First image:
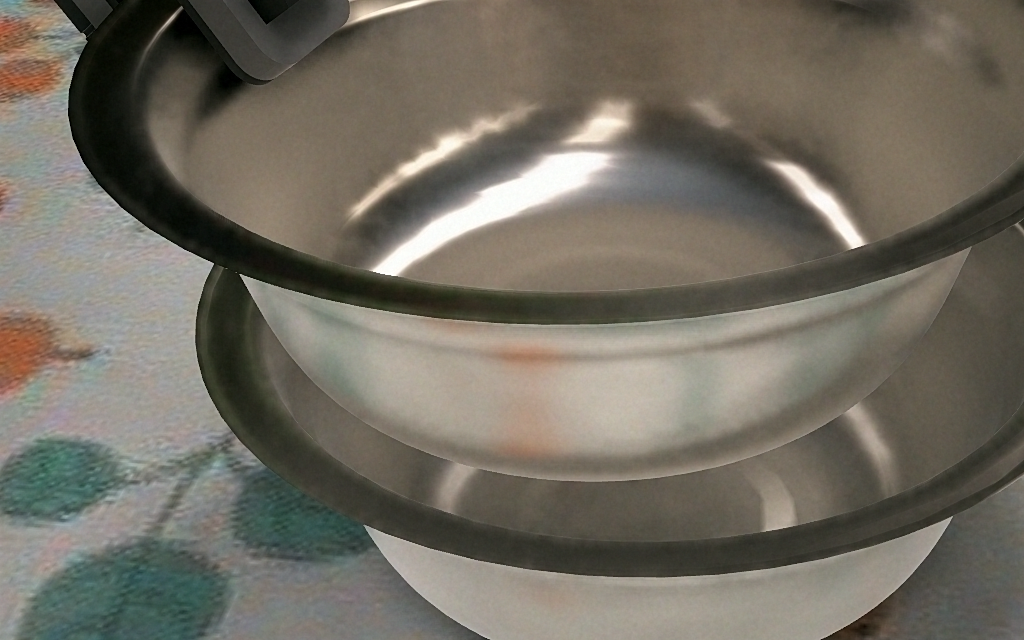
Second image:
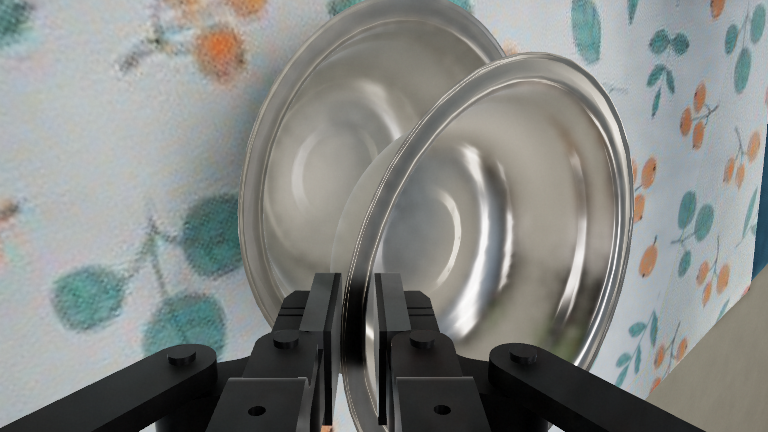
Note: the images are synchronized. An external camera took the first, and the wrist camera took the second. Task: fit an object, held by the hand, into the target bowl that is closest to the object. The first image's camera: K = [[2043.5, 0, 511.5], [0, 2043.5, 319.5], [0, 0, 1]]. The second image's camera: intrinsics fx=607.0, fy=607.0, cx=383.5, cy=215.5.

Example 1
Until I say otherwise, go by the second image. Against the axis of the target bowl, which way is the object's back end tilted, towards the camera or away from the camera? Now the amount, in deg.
0°
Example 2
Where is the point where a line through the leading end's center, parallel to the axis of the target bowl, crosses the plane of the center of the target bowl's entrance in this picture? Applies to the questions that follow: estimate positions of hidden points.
(411, 242)
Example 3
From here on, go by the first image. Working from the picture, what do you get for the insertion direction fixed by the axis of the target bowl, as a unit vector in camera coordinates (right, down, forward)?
[0.05, 0.84, 0.54]
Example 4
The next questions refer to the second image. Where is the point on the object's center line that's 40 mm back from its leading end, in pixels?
(506, 276)
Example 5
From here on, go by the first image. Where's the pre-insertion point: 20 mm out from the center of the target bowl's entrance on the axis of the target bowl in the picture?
(648, 163)
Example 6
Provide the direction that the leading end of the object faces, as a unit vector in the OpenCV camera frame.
[0.05, 0.84, 0.55]
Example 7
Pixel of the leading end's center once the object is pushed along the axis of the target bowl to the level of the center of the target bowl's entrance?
(603, 347)
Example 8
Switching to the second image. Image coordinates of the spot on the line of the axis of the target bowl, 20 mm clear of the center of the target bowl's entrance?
(453, 205)
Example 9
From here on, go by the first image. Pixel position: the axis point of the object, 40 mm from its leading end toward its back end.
(594, 70)
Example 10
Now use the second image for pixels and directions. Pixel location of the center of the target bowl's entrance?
(411, 194)
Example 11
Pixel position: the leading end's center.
(417, 244)
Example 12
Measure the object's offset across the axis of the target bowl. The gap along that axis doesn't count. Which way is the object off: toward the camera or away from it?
Away from the camera, 7 mm.
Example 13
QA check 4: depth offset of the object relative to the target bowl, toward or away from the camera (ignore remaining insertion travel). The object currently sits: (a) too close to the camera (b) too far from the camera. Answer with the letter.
b
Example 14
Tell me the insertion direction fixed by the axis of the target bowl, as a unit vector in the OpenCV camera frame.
[-0.64, -0.21, 0.74]
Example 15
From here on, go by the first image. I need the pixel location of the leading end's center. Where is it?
(603, 329)
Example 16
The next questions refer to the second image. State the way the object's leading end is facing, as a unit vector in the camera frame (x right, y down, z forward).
[-0.65, -0.21, 0.73]
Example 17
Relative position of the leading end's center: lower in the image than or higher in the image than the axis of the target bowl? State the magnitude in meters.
lower, 0.017 m
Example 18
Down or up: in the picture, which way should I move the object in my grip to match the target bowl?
up
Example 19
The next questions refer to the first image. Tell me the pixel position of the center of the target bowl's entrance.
(650, 282)
